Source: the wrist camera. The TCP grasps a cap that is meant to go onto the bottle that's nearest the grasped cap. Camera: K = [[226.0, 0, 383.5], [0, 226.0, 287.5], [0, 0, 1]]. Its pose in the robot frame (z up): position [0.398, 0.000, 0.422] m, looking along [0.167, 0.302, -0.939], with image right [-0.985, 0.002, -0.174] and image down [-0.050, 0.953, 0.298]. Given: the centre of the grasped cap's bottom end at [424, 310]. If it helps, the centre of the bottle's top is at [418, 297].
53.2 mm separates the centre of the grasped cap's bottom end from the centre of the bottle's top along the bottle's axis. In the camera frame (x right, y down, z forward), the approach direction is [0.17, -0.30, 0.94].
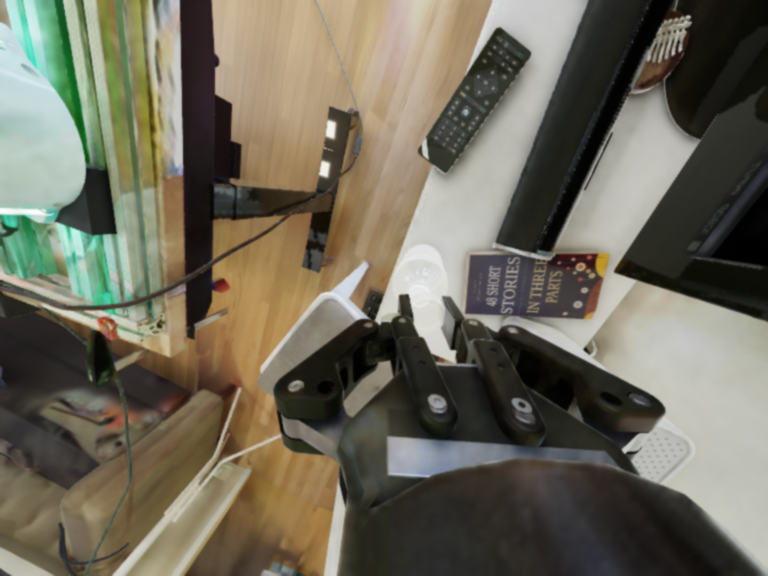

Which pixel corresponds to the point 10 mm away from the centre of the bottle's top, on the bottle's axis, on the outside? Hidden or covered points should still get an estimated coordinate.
[418, 300]
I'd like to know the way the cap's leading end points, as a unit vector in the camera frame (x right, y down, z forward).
[0.01, -0.29, 0.96]
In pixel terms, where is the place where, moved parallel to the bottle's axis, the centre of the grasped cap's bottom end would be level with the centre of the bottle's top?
[424, 288]
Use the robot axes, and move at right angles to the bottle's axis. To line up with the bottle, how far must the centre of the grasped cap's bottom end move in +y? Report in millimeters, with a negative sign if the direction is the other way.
+9
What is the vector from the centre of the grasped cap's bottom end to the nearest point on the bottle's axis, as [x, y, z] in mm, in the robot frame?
[4.9, 9.1, 0.0]
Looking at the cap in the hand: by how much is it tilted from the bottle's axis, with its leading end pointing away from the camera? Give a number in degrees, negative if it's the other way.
+0.9
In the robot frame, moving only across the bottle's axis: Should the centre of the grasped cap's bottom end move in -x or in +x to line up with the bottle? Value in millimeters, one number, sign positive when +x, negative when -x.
+5
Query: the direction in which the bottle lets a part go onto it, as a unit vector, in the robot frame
[0.00, 0.00, -1.00]
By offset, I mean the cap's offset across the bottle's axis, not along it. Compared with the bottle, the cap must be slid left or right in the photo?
Left
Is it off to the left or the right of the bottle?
right
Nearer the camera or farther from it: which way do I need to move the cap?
Farther from it.
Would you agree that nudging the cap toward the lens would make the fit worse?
Yes
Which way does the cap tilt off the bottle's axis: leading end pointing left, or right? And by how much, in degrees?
9.6° left
